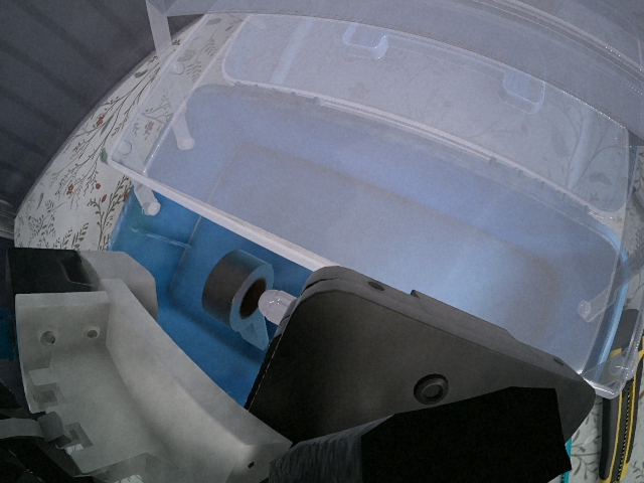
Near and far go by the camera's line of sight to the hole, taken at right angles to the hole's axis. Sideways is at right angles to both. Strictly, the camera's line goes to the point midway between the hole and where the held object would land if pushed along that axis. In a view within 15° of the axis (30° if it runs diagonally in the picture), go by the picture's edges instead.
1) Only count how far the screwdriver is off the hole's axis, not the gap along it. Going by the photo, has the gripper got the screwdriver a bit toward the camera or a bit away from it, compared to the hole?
A bit away from the camera, 3.5 mm.
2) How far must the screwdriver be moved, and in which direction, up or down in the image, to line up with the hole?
2.0 mm down
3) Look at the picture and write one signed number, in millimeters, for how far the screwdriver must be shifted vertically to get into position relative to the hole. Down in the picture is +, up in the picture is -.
+2.0 mm
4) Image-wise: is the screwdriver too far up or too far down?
Too far up
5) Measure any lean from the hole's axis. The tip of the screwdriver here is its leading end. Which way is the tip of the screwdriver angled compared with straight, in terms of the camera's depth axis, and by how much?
Toward the camera, 10°
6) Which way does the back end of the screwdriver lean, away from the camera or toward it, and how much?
Away from the camera, 10 degrees.
